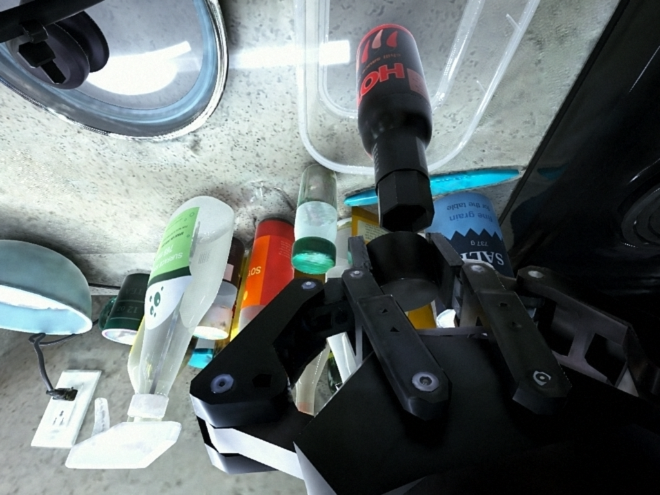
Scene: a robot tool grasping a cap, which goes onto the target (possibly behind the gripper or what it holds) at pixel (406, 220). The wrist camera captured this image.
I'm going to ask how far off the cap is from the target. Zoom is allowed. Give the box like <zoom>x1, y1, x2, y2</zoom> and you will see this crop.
<zoom>330, 190, 470, 330</zoom>
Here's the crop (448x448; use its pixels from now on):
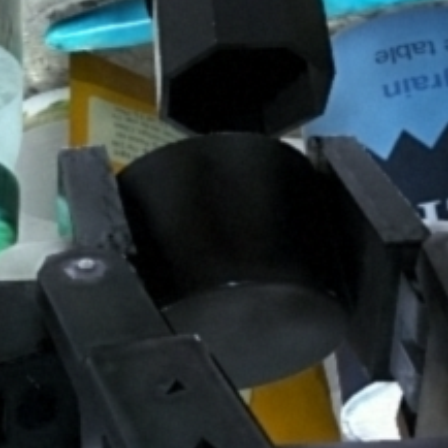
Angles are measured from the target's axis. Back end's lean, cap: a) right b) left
a
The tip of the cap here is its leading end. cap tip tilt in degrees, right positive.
-5
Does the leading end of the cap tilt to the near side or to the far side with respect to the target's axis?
Far side
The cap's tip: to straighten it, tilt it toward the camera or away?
Toward, by 4°.
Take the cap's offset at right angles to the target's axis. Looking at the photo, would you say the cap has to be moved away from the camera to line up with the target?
No
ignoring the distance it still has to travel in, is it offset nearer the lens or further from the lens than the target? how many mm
further from the lens, 3 mm
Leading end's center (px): (205, 200)
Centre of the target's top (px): (244, 96)
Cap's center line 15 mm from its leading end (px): (221, 281)
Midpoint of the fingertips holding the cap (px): (201, 196)
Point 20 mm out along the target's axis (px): (256, 201)
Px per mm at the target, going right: 6.3
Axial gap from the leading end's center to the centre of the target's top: 1.7 cm
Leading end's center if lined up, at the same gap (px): (255, 187)
